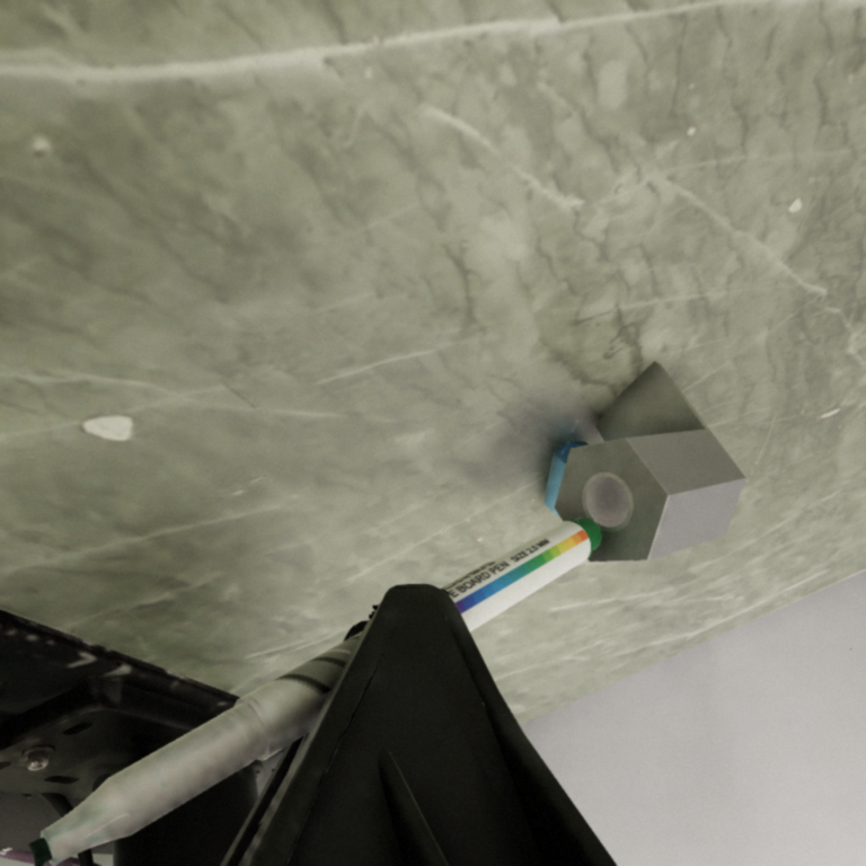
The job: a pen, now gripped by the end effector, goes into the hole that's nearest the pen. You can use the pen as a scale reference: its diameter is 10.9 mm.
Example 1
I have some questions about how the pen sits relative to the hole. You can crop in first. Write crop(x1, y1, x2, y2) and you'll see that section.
crop(430, 390, 660, 620)
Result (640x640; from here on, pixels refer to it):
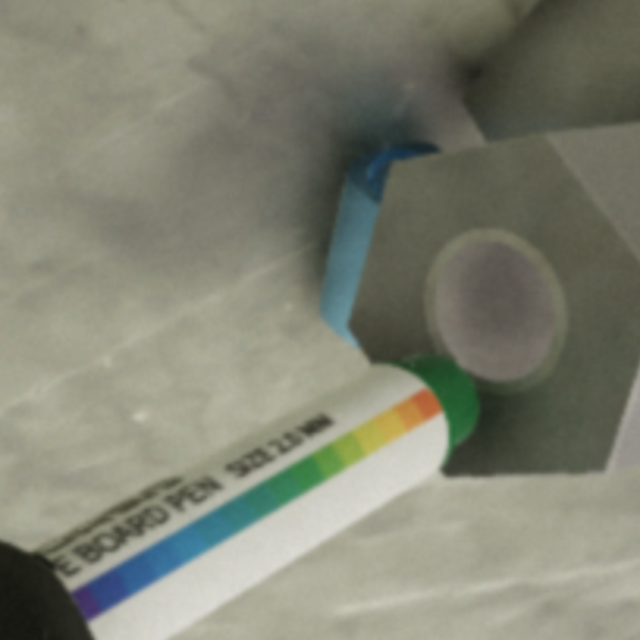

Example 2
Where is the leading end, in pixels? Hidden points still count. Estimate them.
[438, 397]

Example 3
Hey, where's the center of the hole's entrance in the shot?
[493, 311]

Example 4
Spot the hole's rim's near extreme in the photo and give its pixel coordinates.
[552, 296]

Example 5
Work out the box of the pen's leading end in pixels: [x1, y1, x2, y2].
[397, 350, 481, 443]

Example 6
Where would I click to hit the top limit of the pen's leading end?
[421, 351]

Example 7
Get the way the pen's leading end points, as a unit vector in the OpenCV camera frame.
[0.68, -0.20, 0.70]

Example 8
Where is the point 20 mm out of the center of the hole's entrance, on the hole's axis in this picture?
[356, 340]

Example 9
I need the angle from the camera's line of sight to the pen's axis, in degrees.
37

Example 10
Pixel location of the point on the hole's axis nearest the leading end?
[481, 314]

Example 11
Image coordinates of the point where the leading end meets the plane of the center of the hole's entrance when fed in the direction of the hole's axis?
[451, 393]

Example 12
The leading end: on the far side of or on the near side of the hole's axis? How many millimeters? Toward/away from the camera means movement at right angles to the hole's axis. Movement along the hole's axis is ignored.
7 mm to the far side

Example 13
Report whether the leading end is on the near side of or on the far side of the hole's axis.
Far side

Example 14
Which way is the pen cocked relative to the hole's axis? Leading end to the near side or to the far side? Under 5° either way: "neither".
neither

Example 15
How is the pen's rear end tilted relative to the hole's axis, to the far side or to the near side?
Near side

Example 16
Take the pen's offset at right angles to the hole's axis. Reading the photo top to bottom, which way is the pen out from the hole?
Toward the bottom
